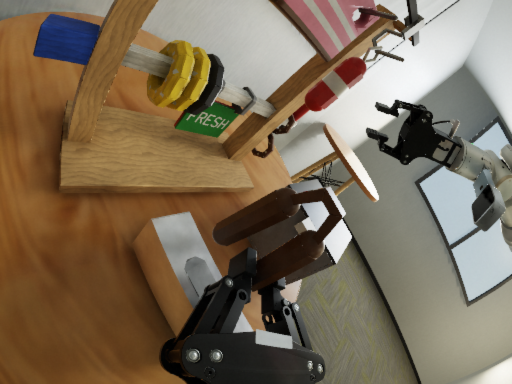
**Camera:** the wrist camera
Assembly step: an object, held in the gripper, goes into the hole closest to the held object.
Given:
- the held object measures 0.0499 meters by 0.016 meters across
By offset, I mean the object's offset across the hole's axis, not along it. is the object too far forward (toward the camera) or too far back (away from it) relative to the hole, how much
too far back, 21 mm
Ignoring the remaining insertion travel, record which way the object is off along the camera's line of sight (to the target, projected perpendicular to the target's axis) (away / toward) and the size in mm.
Away, 21 mm
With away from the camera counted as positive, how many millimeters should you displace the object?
-21 mm
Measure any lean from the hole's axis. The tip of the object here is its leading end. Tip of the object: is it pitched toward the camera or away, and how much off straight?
Toward, 2°
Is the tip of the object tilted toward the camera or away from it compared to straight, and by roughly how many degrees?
Toward the camera, 2°
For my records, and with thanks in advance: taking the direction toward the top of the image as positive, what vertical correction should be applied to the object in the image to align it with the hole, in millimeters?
-14 mm
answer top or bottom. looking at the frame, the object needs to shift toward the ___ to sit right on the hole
bottom
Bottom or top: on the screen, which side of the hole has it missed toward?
top
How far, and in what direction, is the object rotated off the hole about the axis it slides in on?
2 degrees counterclockwise
